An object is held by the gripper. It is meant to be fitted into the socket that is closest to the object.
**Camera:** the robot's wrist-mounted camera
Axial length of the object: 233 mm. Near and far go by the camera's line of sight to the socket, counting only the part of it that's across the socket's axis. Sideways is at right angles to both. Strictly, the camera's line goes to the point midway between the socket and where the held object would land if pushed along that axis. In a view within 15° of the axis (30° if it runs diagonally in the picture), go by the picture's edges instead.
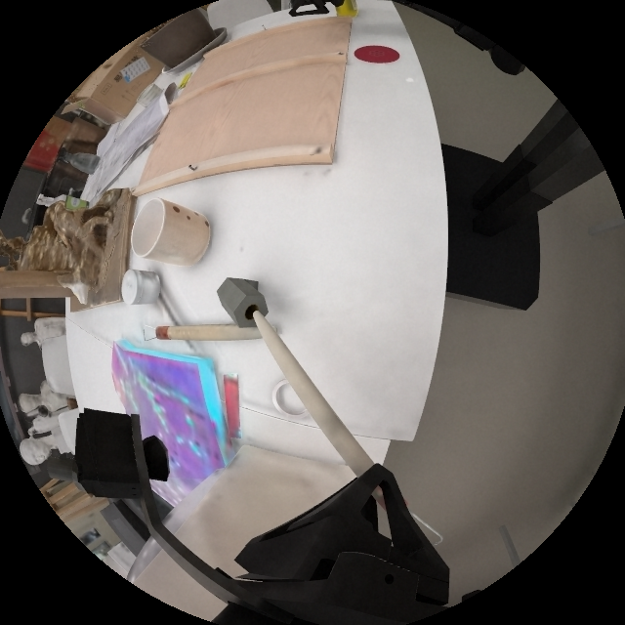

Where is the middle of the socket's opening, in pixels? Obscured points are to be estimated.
(251, 312)

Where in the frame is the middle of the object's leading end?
(255, 312)

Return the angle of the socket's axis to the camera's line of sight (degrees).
36

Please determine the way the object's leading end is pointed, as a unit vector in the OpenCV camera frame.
[-0.54, -0.60, 0.59]

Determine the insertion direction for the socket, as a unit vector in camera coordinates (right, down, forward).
[-0.62, -0.42, 0.66]

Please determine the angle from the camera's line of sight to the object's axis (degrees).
45

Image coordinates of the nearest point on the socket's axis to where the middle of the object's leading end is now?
(254, 315)

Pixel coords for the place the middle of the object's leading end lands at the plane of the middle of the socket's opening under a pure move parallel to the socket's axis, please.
(252, 309)

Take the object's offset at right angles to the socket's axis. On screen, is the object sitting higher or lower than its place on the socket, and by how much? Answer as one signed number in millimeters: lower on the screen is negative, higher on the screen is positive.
+2.1 mm

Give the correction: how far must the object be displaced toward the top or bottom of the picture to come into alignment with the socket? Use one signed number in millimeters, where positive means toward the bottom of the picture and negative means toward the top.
+2.1 mm
